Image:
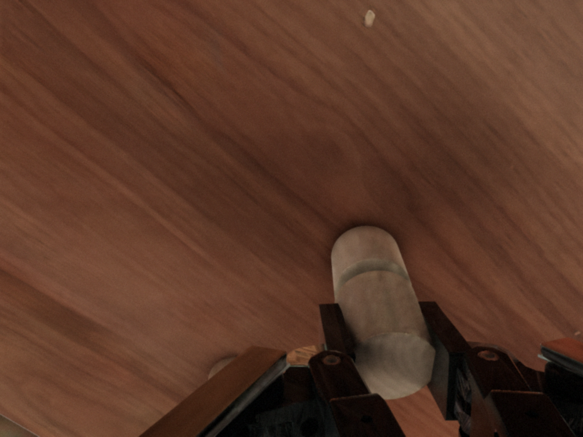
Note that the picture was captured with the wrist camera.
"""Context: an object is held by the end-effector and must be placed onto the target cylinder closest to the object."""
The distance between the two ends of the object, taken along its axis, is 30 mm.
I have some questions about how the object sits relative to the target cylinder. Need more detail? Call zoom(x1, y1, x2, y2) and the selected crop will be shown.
zoom(280, 210, 490, 420)
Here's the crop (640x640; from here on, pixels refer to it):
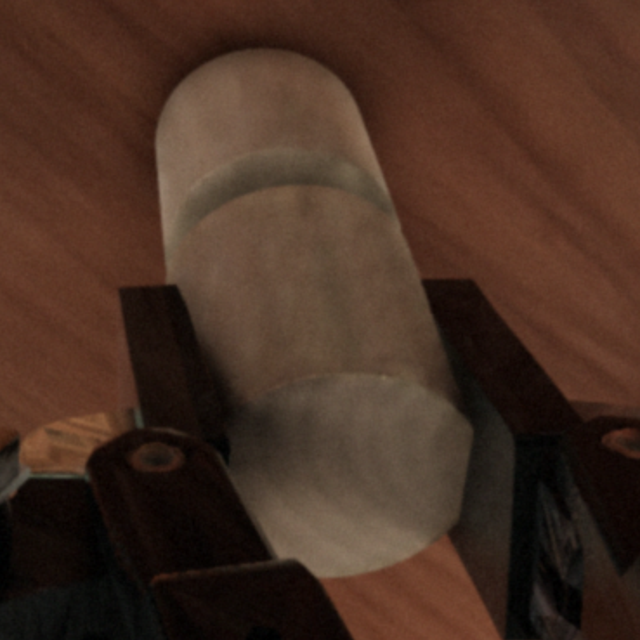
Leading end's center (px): [288, 282]
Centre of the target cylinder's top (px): [283, 253]
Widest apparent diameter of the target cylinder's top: 239 px
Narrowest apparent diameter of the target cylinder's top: 200 px
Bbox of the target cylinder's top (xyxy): [164, 149, 403, 351]
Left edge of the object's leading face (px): [167, 308]
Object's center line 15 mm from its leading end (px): [311, 373]
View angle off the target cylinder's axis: 33.4 degrees
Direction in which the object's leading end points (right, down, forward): [-0.02, -0.49, 0.87]
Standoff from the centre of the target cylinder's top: 9 mm
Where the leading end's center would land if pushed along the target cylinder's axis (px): [279, 243]
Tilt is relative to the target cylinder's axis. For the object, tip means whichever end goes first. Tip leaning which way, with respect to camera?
Toward the camera.
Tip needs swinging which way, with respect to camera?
Away from the camera.
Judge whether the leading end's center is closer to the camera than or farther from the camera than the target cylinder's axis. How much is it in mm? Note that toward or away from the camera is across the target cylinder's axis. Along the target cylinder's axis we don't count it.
2 mm closer
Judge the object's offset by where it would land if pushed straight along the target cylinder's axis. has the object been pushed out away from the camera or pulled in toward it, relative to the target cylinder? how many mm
pulled in toward the camera, 2 mm
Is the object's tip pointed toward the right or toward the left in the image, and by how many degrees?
Toward the left, 1.6°
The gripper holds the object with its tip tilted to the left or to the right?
The tip is tilted to the left.
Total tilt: 6.6 degrees
